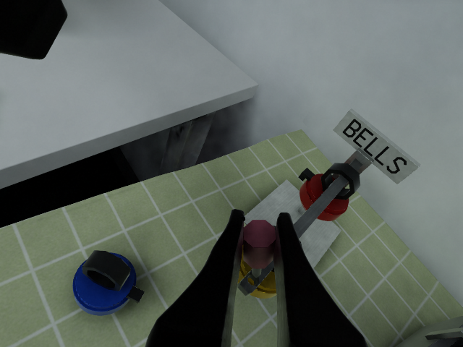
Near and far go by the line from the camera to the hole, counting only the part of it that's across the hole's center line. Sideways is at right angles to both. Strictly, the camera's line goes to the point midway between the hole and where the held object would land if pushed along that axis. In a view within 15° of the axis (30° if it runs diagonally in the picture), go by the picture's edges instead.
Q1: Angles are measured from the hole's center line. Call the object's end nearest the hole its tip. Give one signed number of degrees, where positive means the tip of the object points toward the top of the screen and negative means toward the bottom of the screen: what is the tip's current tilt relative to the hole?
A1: -16.2
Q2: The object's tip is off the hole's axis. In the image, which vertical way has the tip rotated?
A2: Down
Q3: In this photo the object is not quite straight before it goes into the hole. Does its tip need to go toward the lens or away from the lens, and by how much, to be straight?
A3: Toward the lens, 14.0°
